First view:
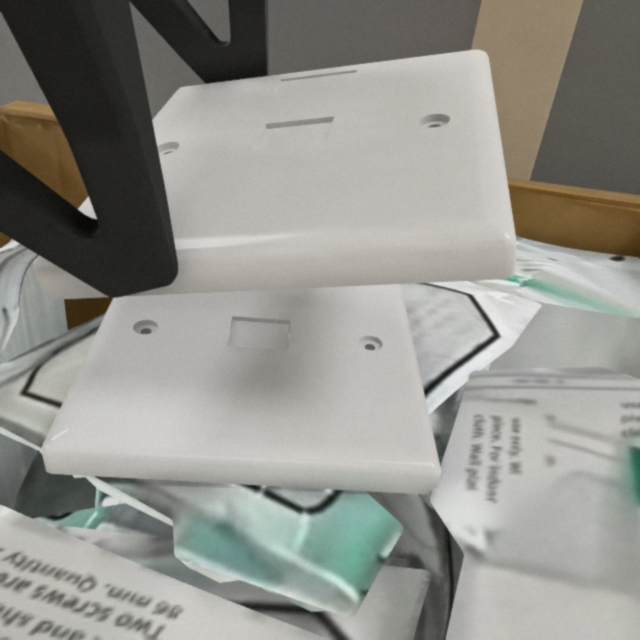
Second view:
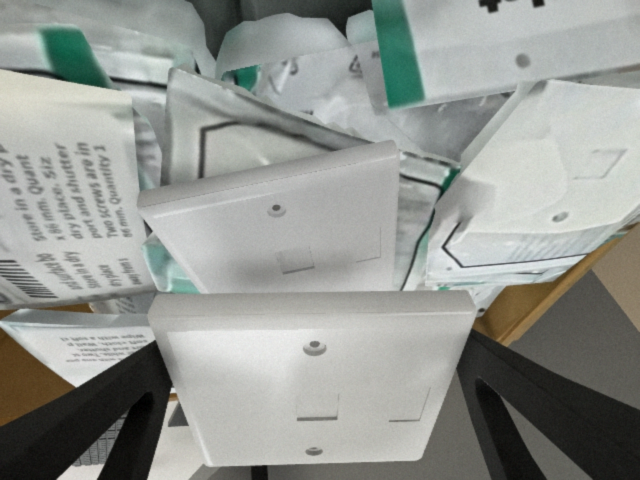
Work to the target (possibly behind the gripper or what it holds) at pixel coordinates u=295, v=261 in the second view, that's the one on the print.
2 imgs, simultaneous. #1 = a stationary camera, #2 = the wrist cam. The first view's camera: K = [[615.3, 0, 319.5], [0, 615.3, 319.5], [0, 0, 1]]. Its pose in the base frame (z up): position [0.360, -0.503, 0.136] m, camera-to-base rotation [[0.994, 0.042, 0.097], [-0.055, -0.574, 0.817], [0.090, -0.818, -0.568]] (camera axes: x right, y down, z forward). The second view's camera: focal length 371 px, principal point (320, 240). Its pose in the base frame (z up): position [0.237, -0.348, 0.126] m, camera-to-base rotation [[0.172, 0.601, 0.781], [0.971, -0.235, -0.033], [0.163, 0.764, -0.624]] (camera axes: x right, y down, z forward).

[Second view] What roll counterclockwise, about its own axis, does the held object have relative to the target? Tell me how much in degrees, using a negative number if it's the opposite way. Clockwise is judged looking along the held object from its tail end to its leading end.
-10
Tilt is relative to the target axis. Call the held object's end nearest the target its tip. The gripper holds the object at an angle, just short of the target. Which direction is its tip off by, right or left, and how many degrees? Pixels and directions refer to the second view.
Right, 7 degrees
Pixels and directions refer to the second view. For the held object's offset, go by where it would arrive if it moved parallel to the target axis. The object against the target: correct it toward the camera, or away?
toward the camera
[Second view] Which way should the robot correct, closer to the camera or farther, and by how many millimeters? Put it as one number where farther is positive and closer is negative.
-8 mm
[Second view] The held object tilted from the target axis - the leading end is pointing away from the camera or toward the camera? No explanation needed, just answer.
away
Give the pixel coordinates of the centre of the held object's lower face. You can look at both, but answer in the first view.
(300, 171)
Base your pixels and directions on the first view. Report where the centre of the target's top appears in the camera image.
(259, 331)
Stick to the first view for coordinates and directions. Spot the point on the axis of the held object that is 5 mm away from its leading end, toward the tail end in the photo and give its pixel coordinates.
(296, 151)
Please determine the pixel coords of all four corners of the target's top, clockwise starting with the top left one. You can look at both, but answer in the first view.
(137, 247), (394, 265), (438, 455), (45, 434)
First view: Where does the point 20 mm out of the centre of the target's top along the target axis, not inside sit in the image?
(261, 269)
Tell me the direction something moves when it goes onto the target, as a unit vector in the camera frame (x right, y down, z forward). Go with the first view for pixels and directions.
[-0.09, 0.82, 0.57]
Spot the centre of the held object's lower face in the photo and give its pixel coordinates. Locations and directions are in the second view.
(313, 383)
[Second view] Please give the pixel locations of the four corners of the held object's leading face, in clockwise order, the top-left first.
(153, 294), (470, 289), (417, 440), (207, 446)
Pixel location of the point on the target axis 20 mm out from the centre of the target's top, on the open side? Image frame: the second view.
(301, 303)
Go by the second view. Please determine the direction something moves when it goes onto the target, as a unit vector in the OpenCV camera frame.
[-0.16, -0.76, 0.62]
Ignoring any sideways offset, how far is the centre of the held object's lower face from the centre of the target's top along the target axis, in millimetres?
47 mm
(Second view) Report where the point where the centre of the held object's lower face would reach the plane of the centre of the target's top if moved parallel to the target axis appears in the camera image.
(296, 272)
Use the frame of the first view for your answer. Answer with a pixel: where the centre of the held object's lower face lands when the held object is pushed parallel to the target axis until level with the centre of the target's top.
(288, 335)
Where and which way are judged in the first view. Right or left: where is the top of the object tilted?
left
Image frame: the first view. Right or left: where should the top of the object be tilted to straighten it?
right
